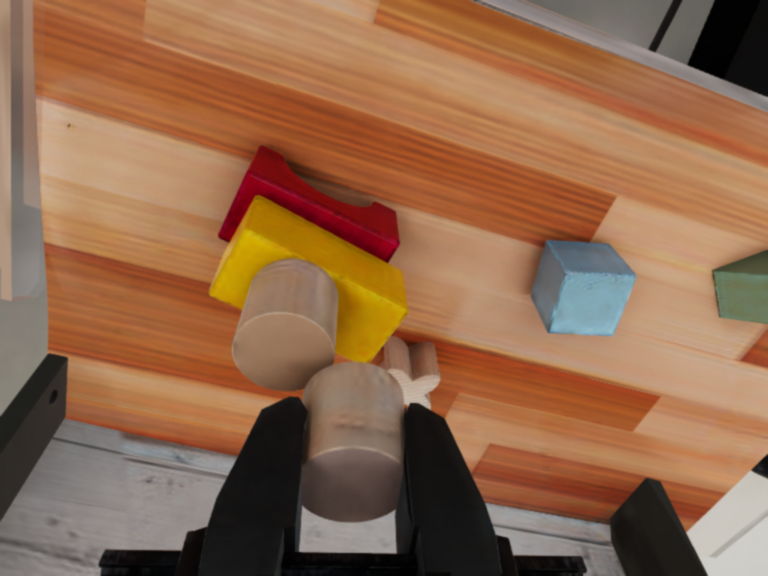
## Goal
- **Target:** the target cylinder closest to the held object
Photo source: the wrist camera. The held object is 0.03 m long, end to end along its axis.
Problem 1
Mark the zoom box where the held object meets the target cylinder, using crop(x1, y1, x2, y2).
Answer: crop(180, 210, 520, 550)
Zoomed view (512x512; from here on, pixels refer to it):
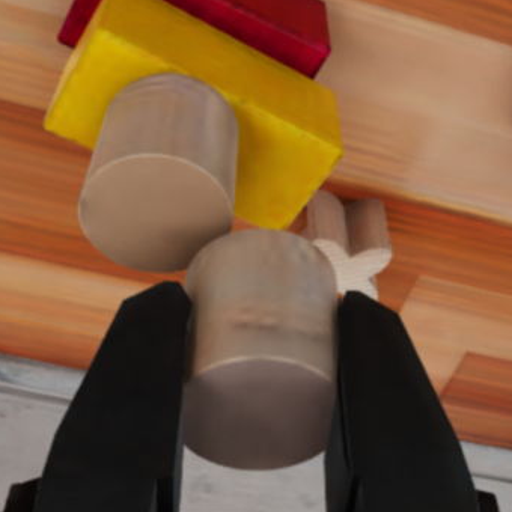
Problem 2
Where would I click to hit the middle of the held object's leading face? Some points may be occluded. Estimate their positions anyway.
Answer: [261, 283]
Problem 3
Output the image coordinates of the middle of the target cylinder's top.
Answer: [155, 217]
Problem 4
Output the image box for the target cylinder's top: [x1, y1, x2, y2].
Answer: [77, 154, 233, 275]
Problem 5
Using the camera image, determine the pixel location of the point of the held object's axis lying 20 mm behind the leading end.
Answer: [259, 367]
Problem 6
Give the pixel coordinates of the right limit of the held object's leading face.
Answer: [335, 289]
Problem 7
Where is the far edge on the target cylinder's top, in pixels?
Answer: [153, 275]
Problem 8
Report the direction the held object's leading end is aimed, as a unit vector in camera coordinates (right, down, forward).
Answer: [-0.03, -0.55, 0.84]
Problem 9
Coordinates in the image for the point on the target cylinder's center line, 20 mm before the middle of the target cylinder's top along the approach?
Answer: [141, 295]
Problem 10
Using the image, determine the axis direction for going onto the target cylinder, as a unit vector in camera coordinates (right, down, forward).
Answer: [-0.04, -0.54, 0.84]
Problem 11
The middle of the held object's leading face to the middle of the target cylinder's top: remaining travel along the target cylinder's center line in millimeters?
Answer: 3 mm
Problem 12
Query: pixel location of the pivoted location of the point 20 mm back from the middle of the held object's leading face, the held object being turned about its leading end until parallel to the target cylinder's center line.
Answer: [260, 366]
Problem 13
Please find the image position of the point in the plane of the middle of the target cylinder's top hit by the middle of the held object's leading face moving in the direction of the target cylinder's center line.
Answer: [261, 272]
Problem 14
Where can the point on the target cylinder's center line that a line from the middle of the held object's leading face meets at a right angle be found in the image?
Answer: [153, 228]
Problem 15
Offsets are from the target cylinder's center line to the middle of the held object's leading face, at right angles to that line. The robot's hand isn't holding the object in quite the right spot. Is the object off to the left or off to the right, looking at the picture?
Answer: It's off to the right.
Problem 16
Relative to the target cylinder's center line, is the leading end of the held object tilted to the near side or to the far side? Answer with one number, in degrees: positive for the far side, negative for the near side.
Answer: -1
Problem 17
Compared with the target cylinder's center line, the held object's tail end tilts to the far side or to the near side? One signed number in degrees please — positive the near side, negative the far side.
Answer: -1
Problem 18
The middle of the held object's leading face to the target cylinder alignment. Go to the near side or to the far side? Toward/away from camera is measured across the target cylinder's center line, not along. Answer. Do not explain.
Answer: near side
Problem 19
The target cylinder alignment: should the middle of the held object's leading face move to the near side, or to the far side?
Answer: near side
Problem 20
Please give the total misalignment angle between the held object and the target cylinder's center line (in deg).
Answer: 1 degree
